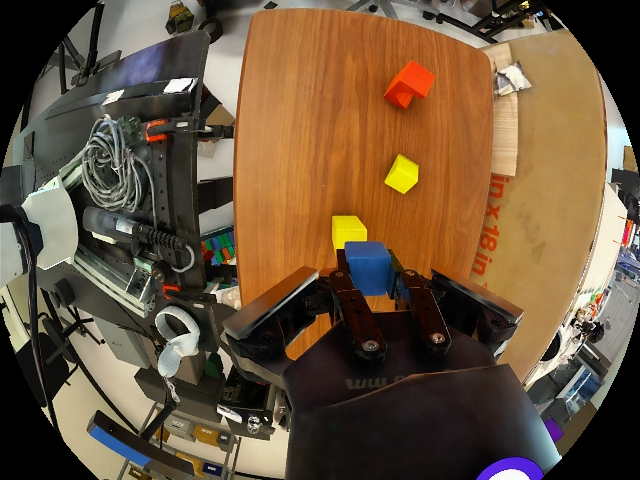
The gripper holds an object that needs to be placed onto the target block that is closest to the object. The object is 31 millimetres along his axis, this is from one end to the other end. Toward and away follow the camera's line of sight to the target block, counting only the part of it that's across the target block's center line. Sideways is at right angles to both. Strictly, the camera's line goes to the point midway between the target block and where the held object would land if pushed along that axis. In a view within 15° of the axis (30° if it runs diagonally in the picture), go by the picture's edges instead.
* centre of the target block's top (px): x=351, y=244
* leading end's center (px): x=361, y=258
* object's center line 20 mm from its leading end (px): x=365, y=270
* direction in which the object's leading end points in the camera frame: [0.04, -0.35, 0.94]
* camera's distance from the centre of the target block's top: 21.1 cm
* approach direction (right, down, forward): [-0.01, -0.31, 0.95]
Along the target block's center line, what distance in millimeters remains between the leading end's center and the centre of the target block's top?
Unclear at this size: probably 32 to 54 mm. A closer look would help.
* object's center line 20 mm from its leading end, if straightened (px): x=366, y=269
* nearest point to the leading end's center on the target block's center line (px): x=358, y=259
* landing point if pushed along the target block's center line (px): x=354, y=243
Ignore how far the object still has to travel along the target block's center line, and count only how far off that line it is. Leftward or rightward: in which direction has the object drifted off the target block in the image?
Rightward
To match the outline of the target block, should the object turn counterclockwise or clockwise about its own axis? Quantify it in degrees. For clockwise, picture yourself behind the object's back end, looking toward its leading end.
counterclockwise, 1 degree
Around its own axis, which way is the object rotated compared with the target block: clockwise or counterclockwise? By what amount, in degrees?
clockwise, 1 degree
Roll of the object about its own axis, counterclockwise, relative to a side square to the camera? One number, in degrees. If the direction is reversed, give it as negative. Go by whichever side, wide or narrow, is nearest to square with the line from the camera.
-20
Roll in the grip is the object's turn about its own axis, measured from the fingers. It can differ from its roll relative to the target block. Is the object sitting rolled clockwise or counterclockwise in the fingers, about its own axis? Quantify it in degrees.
clockwise, 1 degree
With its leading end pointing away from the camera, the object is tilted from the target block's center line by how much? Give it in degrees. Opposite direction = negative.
-1
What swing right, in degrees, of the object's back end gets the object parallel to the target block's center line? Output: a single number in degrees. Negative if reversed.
4
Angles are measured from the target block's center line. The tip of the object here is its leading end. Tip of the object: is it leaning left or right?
Right.
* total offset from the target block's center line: 3.0 mm
